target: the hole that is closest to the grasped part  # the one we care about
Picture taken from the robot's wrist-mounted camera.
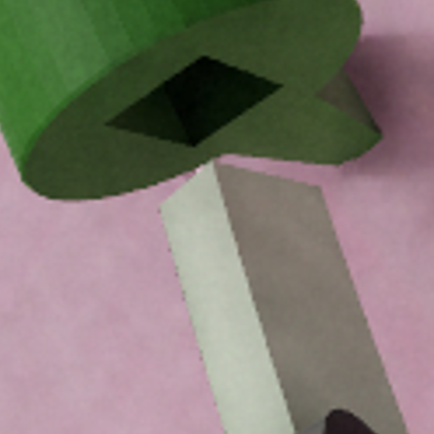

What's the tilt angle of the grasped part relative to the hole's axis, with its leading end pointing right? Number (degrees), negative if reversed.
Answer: 6.3

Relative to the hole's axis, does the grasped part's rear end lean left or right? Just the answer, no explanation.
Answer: left

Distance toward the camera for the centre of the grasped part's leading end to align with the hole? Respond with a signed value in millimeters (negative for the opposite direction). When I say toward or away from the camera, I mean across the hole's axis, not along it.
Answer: 0.7

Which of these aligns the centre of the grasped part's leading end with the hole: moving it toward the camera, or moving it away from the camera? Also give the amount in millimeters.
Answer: toward, 0.7 mm

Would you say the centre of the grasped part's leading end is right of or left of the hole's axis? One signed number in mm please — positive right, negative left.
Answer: -0.4

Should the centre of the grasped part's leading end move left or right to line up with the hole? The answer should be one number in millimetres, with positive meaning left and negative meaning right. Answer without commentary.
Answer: -0.4

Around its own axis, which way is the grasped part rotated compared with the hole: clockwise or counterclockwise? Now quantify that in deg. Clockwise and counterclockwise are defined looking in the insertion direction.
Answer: counterclockwise, 14.5 degrees

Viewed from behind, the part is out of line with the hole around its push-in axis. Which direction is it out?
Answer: Counterclockwise

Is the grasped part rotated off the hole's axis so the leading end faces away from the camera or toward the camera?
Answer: away
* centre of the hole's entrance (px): (197, 104)
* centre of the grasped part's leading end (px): (241, 196)
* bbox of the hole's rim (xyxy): [102, 55, 284, 147]
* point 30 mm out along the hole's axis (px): (311, 325)
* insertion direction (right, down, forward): [-0.42, -0.78, 0.45]
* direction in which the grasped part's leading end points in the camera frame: [-0.28, -0.72, 0.63]
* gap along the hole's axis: 12.7 mm
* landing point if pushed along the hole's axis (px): (195, 107)
